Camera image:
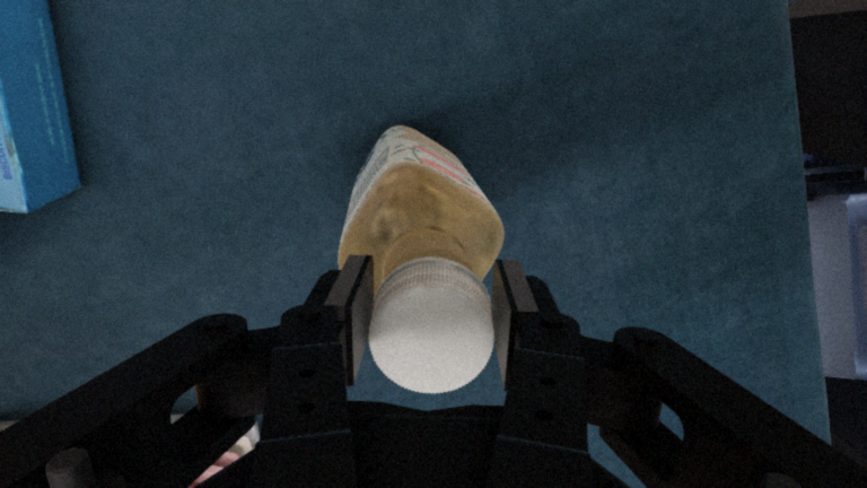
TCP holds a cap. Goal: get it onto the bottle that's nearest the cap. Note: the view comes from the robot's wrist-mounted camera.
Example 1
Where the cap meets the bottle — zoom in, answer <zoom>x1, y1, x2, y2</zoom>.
<zoom>330, 200, 540, 410</zoom>
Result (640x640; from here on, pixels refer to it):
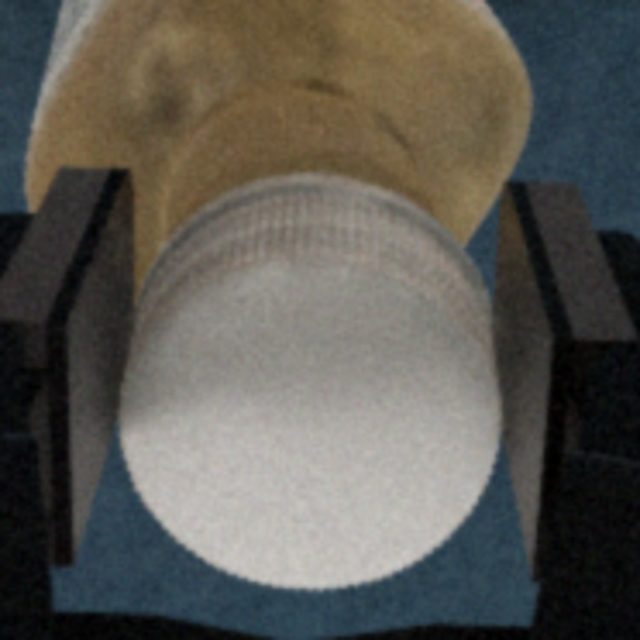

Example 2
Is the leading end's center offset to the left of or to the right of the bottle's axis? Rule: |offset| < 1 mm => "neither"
neither

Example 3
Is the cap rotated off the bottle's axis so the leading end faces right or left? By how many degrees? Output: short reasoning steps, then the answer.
Leading end at (312, 341)
10 mm back along its center line: (311, 387)
If it were straight, that would be at (321, 387)
The difference has a component of 10.3 px left
At about 10.12 px/mm, that's 10.3 / 10.12 = 1.0 mm
Its rear end leans asin(1.0 / 10) = 6° that way, so its leading end points right
=> 6° right

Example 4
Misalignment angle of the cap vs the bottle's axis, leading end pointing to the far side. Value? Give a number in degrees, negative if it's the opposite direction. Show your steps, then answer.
Leading end at (312, 341)
10 mm back along its center line: (311, 387)
If it were straight, that would be at (321, 387)
The difference has a component of 2.0 px to the near side
At about 8.97 px/mm, that's 2.0 / 8.97 = 0.2 mm
Its rear end leans asin(0.2 / 10) = 1° that way, so its leading end points to the far side
=> 1

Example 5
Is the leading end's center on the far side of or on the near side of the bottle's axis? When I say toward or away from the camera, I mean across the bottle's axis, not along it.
far side

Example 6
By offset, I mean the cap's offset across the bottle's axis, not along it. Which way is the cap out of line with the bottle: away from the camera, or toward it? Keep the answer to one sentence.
It is out of line away from the camera.

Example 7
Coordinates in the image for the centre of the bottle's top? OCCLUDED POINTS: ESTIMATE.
(307, 284)

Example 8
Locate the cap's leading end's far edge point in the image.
(342, 497)

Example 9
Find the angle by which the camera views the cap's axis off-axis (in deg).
27

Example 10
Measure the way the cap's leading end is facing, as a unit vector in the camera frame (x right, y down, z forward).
[0.02, -0.33, 0.95]

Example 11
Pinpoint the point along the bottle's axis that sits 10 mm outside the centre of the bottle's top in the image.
(315, 325)

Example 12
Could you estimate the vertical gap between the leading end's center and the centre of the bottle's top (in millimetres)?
7.5

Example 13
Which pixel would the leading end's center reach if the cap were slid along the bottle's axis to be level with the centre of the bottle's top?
(307, 310)
